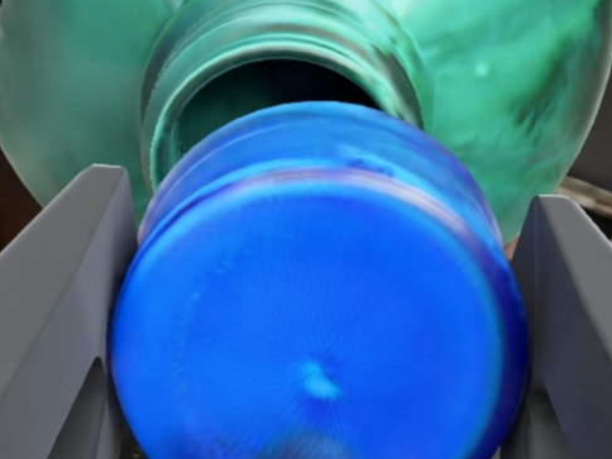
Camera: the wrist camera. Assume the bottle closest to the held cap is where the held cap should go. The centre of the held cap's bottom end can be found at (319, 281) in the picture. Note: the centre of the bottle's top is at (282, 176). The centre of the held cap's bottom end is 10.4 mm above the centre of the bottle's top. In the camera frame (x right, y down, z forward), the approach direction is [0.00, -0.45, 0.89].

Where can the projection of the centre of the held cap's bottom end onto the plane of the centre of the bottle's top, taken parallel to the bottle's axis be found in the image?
(318, 234)
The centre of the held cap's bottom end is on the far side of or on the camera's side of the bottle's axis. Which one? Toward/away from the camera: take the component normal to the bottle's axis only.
Far side
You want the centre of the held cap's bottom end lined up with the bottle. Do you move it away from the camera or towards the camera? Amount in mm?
6.5 mm towards
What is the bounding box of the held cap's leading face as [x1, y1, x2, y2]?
[137, 99, 501, 443]
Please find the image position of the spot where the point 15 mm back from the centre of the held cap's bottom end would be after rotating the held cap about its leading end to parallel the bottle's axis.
(320, 368)
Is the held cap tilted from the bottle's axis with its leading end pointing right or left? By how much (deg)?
1 degree right
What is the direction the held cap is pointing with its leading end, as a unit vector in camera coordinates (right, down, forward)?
[0.00, -0.31, 0.95]
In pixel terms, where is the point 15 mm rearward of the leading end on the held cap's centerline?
(319, 343)
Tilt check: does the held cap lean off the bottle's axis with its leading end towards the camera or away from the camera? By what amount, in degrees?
9 degrees away
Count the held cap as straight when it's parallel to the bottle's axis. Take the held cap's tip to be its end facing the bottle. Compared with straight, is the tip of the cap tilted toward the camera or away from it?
The tip is tilted 9° away from the camera.
